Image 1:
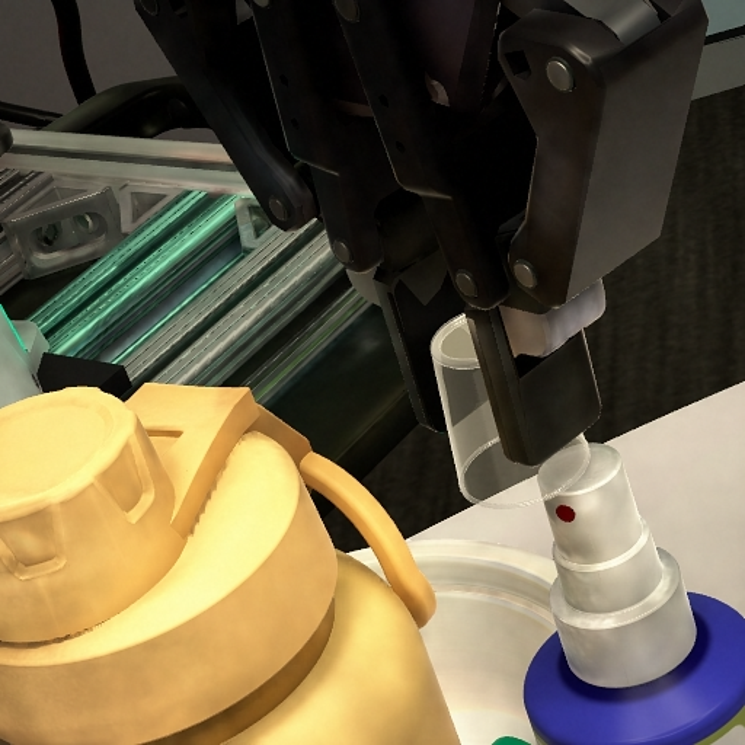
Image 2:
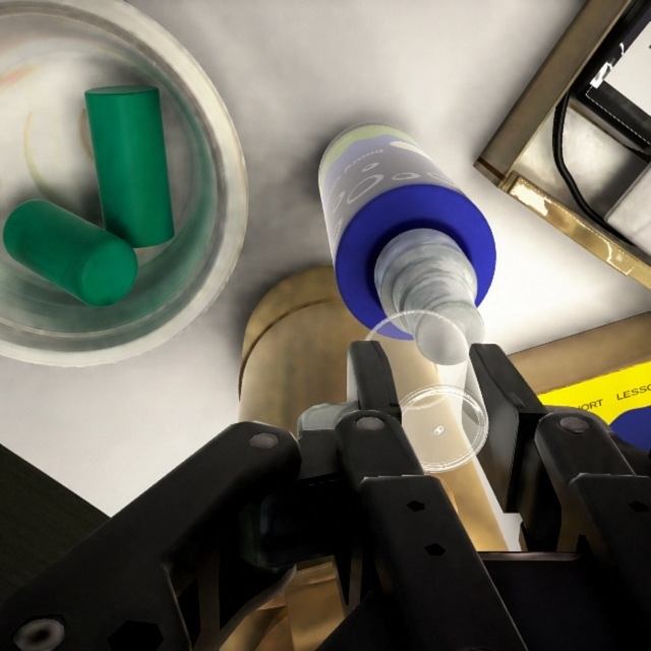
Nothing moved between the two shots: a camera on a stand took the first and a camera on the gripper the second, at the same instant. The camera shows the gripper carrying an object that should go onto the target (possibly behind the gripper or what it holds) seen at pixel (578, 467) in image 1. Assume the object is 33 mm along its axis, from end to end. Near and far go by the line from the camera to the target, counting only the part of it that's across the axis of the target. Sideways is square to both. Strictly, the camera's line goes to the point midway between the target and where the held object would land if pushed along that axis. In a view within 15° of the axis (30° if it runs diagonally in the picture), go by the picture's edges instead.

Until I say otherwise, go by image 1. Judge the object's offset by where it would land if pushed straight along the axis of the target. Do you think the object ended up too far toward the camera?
No

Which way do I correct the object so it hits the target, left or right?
right

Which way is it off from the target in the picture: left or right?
Left

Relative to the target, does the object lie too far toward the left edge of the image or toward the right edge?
It lies too far toward the left edge.
